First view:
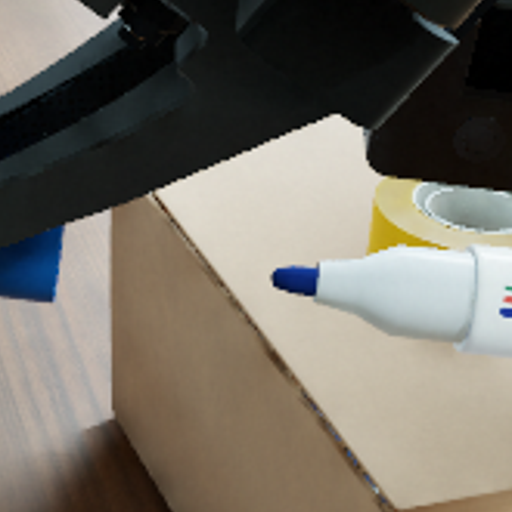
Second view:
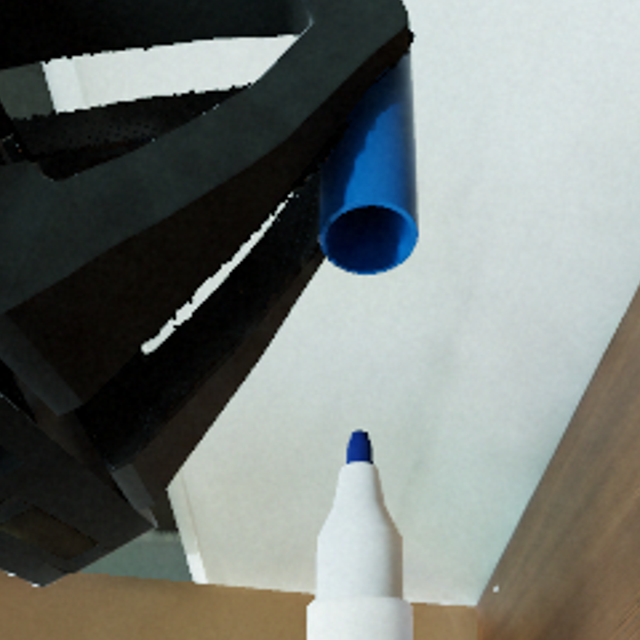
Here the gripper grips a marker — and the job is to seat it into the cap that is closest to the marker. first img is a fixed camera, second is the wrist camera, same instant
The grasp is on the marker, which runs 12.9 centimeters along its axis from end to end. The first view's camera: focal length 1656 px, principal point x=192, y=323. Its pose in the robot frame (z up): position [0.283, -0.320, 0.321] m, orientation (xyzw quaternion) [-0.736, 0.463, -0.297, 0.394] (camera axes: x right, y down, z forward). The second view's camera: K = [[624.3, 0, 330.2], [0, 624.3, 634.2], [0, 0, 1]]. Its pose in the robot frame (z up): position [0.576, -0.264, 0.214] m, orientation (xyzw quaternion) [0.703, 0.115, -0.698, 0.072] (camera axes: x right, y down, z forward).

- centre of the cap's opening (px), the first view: x=60, y=250
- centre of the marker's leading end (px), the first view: x=269, y=277
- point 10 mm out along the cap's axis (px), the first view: x=131, y=258
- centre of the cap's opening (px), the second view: x=368, y=240
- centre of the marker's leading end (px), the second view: x=359, y=429
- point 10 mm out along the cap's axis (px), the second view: x=369, y=300
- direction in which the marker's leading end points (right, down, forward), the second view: [0.01, -0.99, 0.14]
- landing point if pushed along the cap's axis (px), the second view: x=357, y=256
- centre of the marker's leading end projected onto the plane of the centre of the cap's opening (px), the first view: x=59, y=251
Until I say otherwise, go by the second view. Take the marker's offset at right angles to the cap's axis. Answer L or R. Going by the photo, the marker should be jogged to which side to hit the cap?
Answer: R
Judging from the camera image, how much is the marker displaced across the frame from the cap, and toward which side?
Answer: 2 mm toward the left
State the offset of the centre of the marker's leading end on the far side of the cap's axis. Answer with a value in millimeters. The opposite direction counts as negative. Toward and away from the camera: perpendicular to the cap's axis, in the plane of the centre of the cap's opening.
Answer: 3
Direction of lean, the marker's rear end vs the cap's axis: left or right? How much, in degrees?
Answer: left, 1°
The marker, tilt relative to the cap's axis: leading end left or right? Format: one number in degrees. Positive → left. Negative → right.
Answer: -1
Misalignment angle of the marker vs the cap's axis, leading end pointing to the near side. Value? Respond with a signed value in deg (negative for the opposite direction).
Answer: 0
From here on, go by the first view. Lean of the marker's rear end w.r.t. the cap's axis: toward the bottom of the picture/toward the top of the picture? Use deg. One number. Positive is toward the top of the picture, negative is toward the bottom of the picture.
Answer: 1
